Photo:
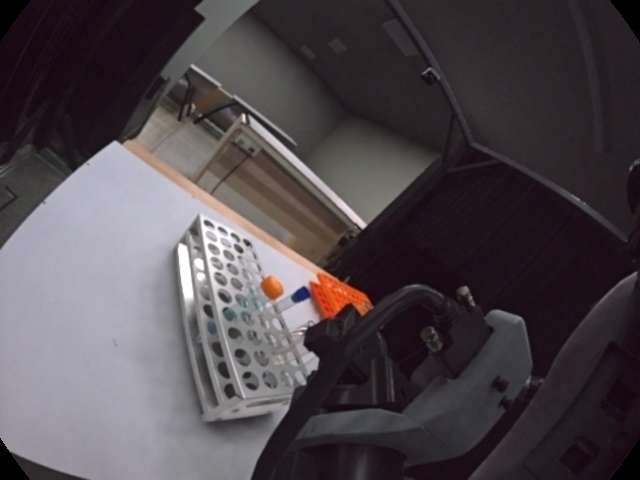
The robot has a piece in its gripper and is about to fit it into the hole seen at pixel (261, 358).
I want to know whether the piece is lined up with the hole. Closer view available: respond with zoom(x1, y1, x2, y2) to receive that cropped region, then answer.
zoom(210, 300, 310, 400)
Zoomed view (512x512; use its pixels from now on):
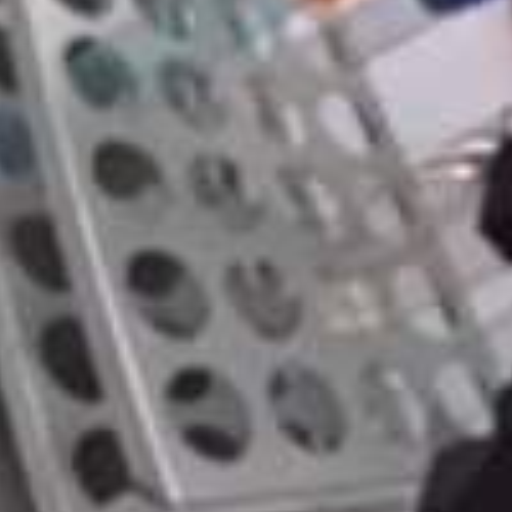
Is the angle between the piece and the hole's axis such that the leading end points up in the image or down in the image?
up
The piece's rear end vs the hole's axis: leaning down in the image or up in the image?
down
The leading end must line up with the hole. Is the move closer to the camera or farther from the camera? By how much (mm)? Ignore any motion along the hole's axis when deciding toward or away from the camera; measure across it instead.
farther, 8.0 mm
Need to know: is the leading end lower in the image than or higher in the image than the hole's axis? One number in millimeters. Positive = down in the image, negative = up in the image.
8.0
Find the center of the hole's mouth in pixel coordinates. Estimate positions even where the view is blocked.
(265, 298)
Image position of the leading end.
(327, 309)
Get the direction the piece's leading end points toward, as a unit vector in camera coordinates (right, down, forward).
[-0.80, 0.55, 0.23]
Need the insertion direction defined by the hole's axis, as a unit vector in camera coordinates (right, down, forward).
[-0.72, 0.65, 0.23]
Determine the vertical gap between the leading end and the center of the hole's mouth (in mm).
17.1 mm
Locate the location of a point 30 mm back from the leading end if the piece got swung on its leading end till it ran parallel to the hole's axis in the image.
(444, 228)
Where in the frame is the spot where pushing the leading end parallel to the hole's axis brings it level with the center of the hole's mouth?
(268, 349)
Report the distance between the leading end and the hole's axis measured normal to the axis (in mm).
11.3 mm
